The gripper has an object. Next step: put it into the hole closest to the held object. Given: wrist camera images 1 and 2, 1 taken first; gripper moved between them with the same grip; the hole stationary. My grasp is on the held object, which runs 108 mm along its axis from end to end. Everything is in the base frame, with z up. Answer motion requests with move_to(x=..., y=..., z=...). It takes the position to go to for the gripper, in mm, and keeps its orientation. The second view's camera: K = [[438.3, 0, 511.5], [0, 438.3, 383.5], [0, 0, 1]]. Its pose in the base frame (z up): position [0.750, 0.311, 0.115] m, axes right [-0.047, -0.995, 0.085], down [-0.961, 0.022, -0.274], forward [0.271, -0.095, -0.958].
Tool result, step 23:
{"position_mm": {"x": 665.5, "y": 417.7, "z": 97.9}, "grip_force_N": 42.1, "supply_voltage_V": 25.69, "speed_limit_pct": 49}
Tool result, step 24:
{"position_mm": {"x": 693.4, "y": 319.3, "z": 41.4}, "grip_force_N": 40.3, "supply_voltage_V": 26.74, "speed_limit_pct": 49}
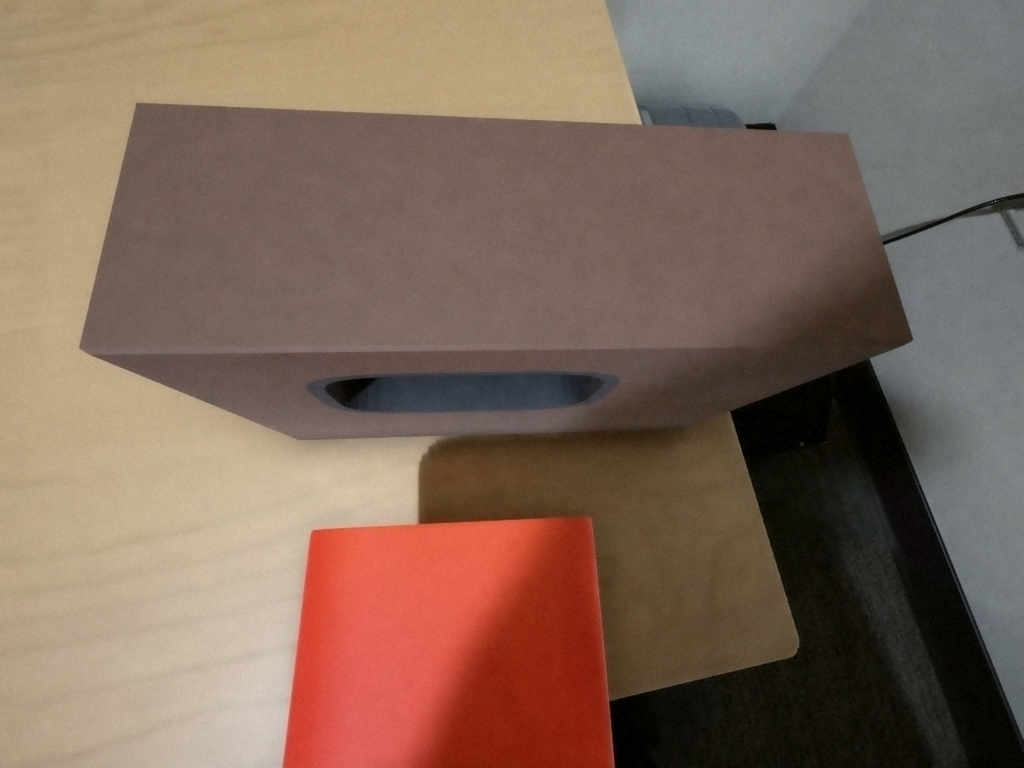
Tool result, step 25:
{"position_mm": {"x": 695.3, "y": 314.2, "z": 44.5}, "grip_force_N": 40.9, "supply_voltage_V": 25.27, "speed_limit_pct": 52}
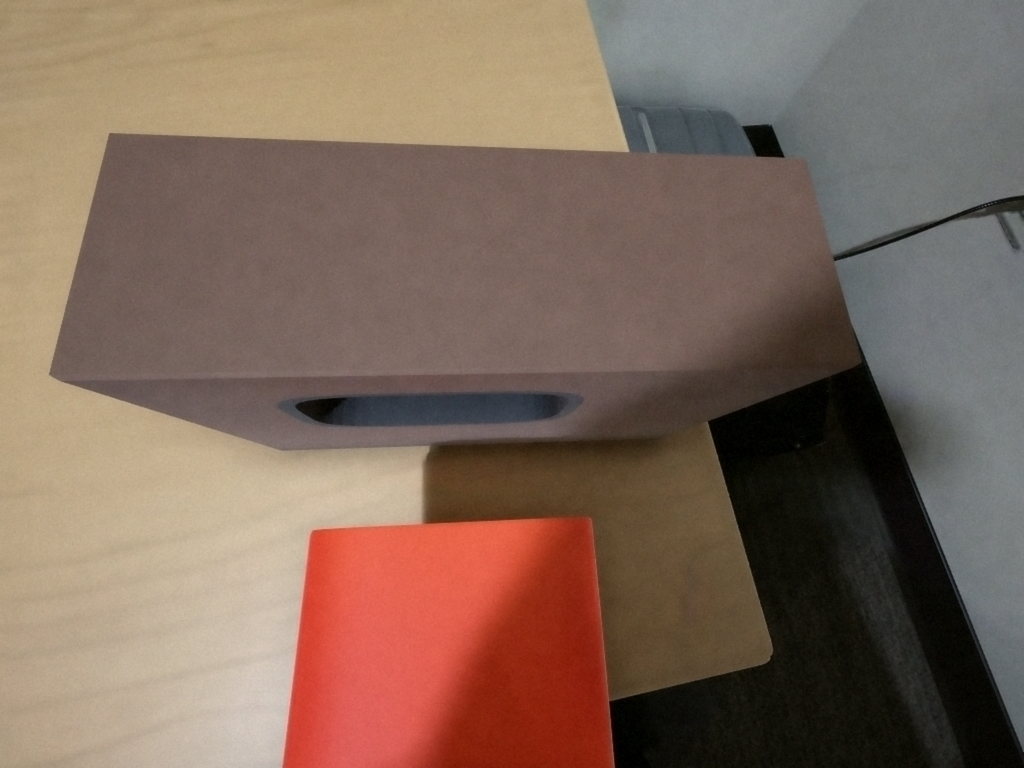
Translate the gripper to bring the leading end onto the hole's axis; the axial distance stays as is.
move_to(x=695.3, y=317.0, z=42.7)
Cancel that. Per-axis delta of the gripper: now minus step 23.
{"x": 29.8, "y": -103.5, "z": -53.4}
